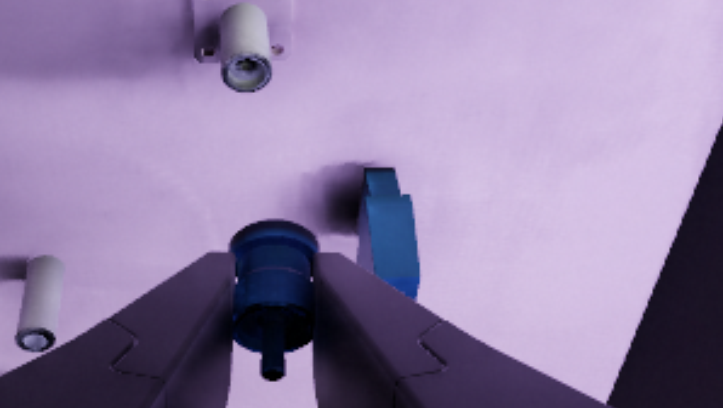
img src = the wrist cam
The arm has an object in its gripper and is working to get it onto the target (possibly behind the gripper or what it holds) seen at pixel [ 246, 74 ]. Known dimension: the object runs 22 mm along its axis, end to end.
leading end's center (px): [274, 247]
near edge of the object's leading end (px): [271, 217]
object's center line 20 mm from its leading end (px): [273, 363]
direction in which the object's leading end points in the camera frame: [-0.04, -0.66, 0.75]
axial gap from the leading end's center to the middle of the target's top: 26.3 mm
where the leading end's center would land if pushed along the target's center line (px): [263, 132]

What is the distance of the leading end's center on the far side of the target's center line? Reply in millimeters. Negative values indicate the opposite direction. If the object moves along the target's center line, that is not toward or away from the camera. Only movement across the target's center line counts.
+13.0

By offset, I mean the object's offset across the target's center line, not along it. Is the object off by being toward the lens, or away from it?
Away from the lens, 13.0 mm.

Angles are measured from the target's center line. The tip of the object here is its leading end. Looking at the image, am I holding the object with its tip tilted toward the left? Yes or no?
No

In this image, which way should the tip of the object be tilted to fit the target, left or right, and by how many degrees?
Left, 5 degrees
